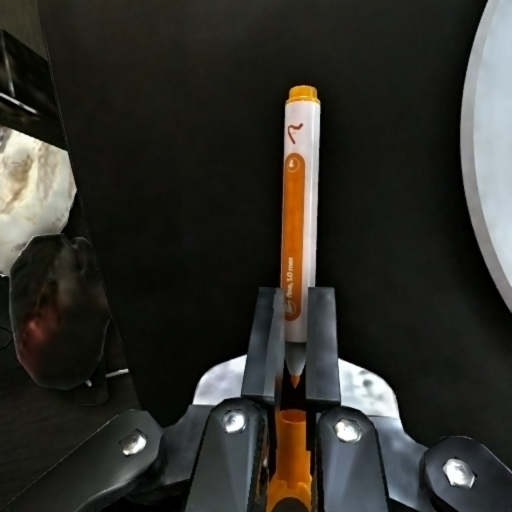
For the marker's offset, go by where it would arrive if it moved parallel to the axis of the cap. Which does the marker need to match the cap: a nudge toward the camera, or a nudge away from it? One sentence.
It needs a nudge toward the camera.
